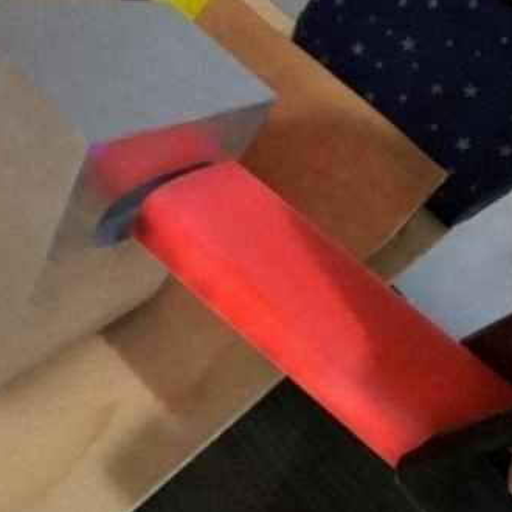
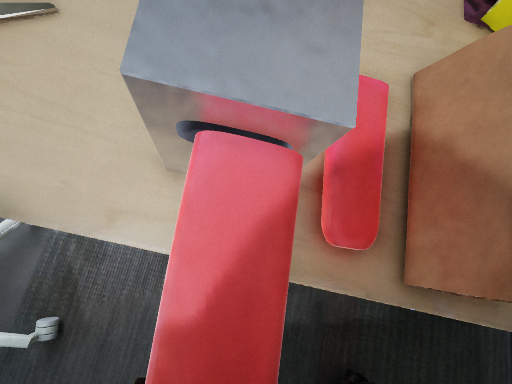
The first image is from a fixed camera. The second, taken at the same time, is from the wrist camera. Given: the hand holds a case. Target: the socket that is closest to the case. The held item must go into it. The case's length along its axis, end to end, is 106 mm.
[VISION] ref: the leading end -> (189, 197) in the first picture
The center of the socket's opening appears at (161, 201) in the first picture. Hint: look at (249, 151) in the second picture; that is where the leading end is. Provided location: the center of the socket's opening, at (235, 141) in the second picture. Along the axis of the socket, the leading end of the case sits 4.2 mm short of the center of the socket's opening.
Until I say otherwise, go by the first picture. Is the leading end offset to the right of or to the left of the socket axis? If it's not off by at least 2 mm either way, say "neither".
right
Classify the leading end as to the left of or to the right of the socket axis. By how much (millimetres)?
6.5 mm right
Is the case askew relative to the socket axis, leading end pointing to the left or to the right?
left
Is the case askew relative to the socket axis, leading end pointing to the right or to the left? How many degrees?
5 degrees left
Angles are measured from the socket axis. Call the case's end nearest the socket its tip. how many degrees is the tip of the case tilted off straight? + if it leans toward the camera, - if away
-6°
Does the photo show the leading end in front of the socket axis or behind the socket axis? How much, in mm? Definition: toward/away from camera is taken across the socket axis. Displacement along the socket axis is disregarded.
2.2 mm behind
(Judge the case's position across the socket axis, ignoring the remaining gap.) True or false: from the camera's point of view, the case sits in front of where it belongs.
False
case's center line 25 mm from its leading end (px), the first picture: (256, 253)
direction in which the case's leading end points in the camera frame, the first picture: [-0.73, -0.58, 0.36]
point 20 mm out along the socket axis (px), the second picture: (227, 189)
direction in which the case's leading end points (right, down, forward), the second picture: [0.13, -0.93, 0.34]
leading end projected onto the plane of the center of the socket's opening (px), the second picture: (251, 141)
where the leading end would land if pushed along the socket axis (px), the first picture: (179, 187)
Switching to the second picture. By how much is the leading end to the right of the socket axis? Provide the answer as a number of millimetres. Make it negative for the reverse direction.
6.3
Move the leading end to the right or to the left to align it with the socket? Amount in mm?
6.3 mm left
